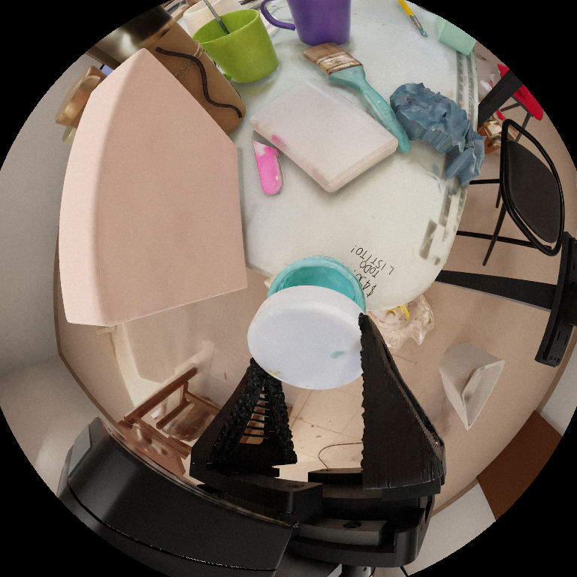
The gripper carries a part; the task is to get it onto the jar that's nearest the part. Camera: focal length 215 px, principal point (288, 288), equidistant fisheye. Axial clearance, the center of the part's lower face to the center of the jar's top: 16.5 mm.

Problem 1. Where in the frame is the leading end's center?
(311, 335)

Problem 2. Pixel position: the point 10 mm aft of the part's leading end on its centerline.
(308, 348)

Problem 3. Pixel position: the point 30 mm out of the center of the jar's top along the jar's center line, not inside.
(310, 323)

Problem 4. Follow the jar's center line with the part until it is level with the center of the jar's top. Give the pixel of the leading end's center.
(314, 327)

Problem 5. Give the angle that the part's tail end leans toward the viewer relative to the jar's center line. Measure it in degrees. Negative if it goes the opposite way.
-24.3

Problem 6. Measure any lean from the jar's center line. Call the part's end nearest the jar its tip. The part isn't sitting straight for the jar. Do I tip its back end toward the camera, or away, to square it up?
Toward

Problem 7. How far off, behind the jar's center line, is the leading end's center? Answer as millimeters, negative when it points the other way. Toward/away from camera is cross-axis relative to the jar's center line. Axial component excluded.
11

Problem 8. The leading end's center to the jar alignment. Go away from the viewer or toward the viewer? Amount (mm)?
11 mm toward
